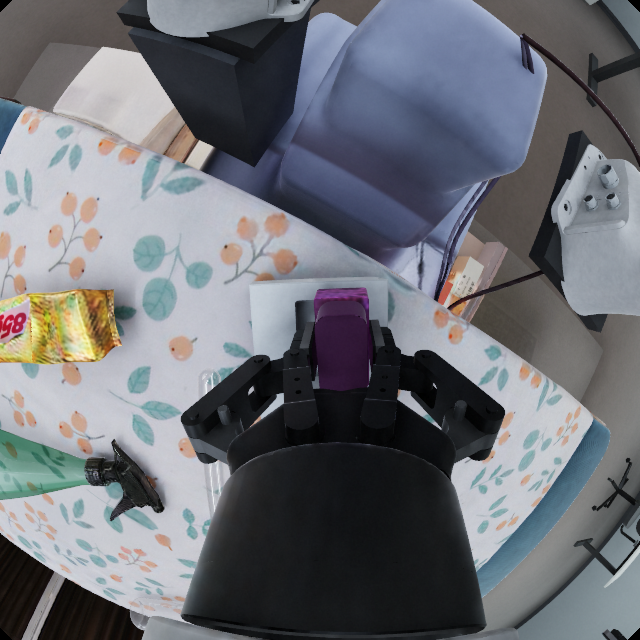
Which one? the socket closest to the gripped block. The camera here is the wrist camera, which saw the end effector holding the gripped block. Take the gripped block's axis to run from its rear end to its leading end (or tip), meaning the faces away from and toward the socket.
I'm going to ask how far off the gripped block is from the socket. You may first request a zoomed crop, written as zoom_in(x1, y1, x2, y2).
zoom_in(250, 160, 480, 390)
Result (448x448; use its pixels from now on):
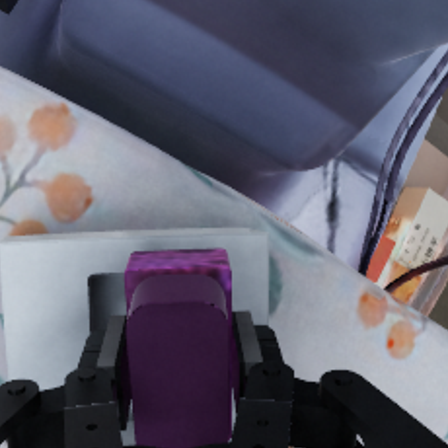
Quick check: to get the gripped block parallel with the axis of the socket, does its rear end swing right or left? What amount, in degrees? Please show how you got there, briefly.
Leading end at [182, 337]
30 mm back along its center line: [180, 379]
If it were straight, that would be at [203, 360]
The difference has a component of 21.5 px left
At about 3.23 px/mm, that's 21.5 / 3.23 = 6.7 mm
Its rear end leans asin(6.7 / 30) = 13° that way, so its leading end points right
So: Right, 13 degrees
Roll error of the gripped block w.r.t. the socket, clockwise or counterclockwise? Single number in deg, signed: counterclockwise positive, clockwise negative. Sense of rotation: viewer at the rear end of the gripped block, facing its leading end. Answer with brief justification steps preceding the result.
Across its leading end, its midline runs from [135, 338] to [229, 335]
Matched to the socket, that would run from [135, 336] to [228, 337]
So it's rolled about 3° counterclockwise
So: 3
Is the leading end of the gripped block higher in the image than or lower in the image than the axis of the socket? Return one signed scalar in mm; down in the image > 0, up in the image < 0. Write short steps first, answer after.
Leading end at [182, 337], socket at [139, 361]
Gap along the axis ≈ 10.4 mm
Pushed straight in, it lands at [176, 330]
Its miss has a component of 29.8 px up in the image
Scale that way ≈ 2.66 px/mm
Offset = 29.8 / 2.66 = 11.2 mm
So: -11.2
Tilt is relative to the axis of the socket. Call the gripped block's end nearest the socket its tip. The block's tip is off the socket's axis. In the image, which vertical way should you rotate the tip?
Down
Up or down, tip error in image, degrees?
Up 12°
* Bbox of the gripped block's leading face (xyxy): [129, 247, 229, 414]
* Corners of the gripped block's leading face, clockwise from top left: [129, 251], [227, 247], [229, 412], [141, 414]
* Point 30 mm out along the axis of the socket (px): [153, 387]
